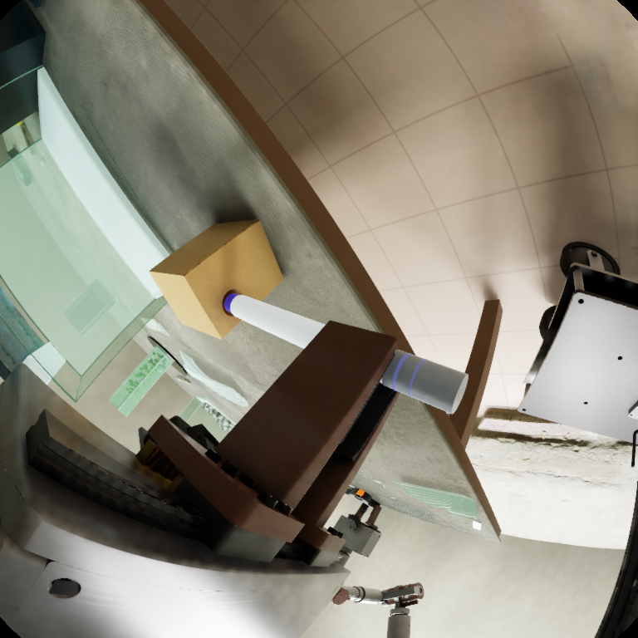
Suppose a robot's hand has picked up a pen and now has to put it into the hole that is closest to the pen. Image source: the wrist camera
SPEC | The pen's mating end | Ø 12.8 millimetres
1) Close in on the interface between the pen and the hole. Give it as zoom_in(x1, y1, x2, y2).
zoom_in(190, 250, 290, 350)
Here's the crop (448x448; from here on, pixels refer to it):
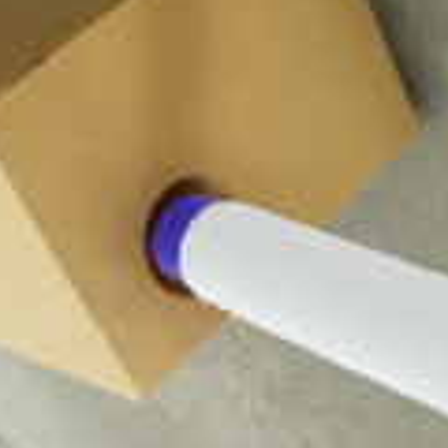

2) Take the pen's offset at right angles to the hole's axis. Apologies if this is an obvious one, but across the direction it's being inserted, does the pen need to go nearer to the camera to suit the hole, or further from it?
further

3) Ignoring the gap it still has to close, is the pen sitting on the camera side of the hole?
Yes

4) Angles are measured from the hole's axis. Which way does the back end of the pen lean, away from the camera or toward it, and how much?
Toward the camera, 4 degrees.

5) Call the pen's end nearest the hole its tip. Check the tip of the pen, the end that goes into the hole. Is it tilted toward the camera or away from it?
Away from it

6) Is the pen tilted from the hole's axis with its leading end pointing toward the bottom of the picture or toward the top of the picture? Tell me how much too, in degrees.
6° up

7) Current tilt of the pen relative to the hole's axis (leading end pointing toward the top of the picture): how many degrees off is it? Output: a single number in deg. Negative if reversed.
6

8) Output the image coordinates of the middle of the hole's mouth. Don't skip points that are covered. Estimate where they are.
[194, 237]

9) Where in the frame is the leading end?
[188, 237]

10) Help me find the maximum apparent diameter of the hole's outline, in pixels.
124

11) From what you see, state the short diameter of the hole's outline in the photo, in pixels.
97

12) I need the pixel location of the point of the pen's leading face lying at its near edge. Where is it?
[153, 228]

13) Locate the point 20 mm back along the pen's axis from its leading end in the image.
[277, 273]

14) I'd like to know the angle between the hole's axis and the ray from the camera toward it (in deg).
38

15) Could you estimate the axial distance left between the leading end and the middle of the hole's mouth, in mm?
3.5

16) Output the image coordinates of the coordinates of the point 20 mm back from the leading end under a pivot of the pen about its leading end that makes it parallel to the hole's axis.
[289, 259]

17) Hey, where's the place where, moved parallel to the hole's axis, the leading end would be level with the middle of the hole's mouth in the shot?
[173, 233]
